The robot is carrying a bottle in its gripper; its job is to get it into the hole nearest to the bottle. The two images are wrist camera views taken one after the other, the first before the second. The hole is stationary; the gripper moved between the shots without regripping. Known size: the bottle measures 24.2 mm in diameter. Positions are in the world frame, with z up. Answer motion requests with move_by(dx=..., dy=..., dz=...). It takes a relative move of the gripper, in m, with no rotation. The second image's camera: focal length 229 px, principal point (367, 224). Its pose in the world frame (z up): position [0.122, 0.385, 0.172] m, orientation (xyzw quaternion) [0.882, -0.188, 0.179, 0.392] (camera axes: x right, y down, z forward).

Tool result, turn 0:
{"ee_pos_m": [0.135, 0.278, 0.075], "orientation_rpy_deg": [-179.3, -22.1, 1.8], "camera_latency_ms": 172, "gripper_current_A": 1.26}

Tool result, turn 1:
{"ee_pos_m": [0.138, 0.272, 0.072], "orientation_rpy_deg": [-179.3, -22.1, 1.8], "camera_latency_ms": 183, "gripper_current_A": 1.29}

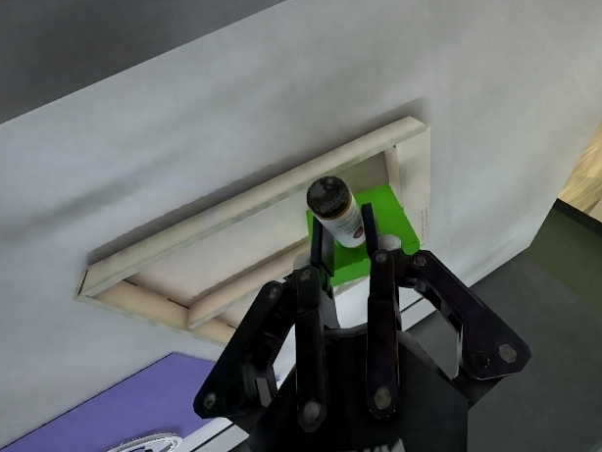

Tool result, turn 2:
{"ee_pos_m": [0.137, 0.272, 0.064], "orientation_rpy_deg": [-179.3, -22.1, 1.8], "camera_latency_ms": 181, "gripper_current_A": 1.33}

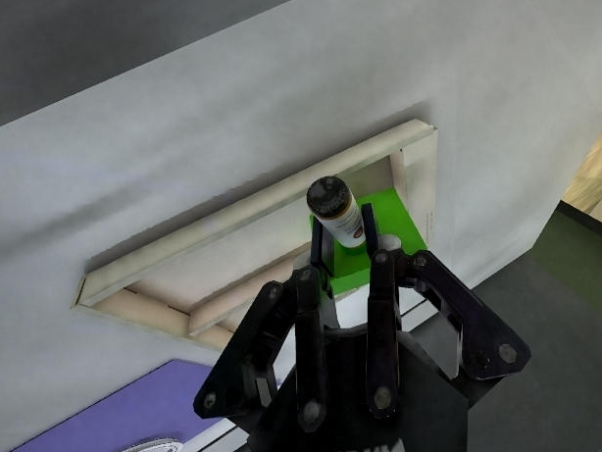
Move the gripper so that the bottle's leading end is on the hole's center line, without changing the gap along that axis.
move_by(dx=-0.001, dy=0.000, dz=-0.003)
